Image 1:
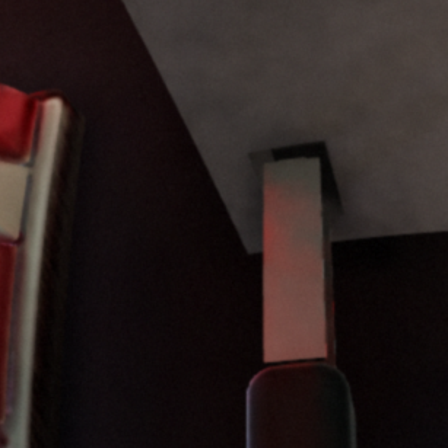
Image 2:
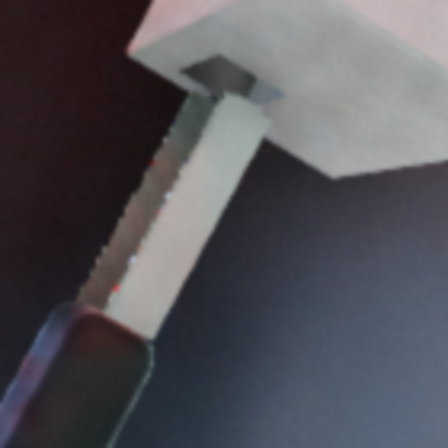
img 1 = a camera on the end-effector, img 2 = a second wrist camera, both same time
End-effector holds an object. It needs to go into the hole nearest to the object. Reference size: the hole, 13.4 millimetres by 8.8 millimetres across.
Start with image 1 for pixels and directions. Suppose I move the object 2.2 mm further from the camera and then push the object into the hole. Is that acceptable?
Not yet. Swing the object's tail end 6 deg nearer to the camera, pivoting on its leading end. Twist it 4 deg anticlockwise, as seen from its tail end. Then make that move, and guide it straight in.
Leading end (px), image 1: (298, 184)
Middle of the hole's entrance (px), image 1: (298, 184)
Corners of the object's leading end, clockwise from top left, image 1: (263, 160), (318, 154), (329, 208), (280, 212)
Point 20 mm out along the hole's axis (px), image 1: (297, 310)
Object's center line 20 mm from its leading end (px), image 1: (301, 326)
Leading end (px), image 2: (232, 100)
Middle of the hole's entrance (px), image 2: (231, 83)
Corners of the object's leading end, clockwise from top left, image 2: (193, 86), (228, 87), (274, 116), (236, 113)
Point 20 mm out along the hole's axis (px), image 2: (149, 244)
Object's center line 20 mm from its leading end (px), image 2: (143, 264)
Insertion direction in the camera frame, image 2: [0.45, -0.85, 0.29]
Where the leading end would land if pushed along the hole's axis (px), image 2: (242, 82)
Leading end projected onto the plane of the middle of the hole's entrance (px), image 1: (298, 172)
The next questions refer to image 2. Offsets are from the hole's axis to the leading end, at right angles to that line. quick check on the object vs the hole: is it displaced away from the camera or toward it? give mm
toward the camera, 1.9 mm
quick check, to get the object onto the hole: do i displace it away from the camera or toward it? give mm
away from the camera, 1.9 mm
